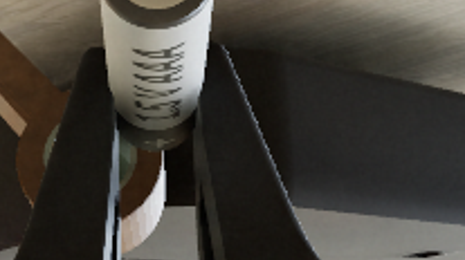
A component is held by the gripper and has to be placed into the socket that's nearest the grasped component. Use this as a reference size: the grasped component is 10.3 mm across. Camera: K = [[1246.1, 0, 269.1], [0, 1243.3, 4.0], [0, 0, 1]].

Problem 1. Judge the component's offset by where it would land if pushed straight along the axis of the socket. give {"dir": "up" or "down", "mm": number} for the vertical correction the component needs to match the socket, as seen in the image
{"dir": "up", "mm": 2.0}

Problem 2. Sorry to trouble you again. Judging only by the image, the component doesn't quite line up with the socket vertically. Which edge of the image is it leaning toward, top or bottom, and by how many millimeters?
Bottom, 2.0 mm

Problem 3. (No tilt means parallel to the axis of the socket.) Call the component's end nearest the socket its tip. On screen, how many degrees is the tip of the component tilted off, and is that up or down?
3°, down

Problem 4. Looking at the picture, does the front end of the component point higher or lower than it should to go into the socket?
lower

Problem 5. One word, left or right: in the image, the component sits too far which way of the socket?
right
